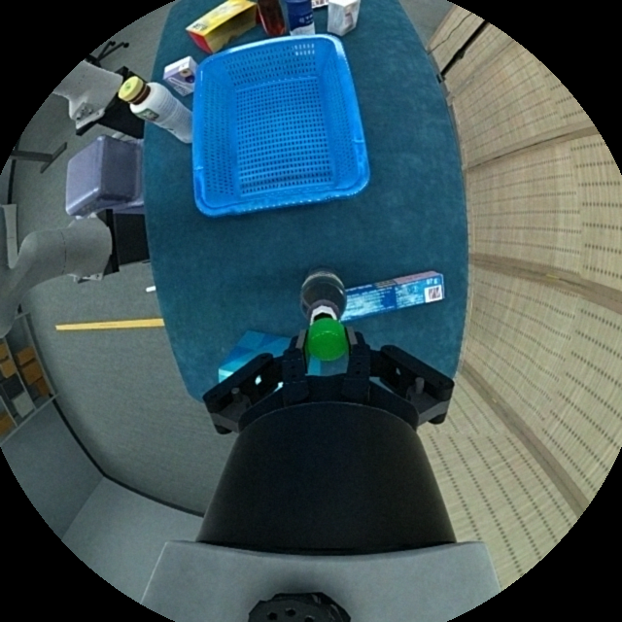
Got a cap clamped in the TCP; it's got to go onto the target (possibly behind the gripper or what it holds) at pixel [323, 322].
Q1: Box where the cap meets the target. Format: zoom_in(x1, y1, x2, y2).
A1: zoom_in(280, 270, 380, 370)
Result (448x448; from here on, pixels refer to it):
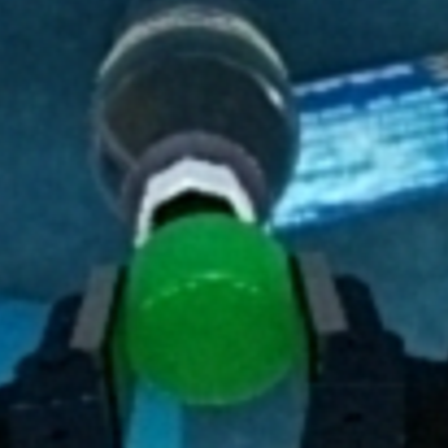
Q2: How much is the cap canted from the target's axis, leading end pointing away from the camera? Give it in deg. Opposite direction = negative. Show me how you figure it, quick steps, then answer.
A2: If it were straight, the cap would be seen about 23° from end-on
It's seen about 38° from end-on
Its back end leans 38 - 23 = 15° away from the camera, so its leading end points towards the camera
So: -15
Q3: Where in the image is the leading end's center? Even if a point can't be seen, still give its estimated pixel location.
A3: [209, 280]
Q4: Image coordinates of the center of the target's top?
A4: [195, 236]
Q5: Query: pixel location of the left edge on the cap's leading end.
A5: [128, 283]
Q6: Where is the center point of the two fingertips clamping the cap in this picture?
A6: [212, 321]
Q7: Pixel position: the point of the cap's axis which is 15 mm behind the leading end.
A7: [211, 331]
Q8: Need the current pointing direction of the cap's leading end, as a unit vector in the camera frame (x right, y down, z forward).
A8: [0.02, -0.53, 0.84]
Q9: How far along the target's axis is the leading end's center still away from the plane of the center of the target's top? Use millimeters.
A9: Unclear from this far: about 20 to 43 mm. A closer look would settle it.
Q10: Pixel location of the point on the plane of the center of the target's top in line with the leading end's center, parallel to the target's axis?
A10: [207, 236]
